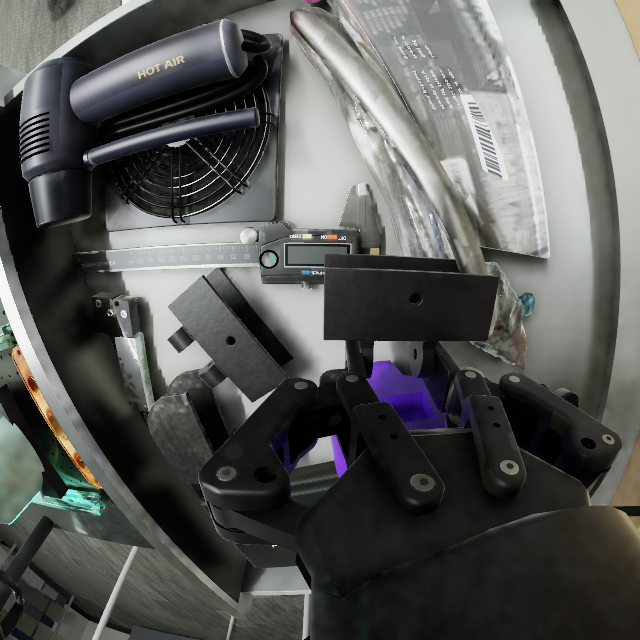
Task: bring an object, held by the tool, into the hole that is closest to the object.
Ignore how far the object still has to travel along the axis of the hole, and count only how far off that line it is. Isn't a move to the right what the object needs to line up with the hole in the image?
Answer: Yes
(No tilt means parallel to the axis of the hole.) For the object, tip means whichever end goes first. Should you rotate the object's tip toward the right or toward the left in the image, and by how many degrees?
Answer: Toward the right, 9°
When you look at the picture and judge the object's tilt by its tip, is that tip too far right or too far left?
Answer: The tip is too far left.
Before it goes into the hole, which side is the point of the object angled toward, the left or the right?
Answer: It's angled toward the left.
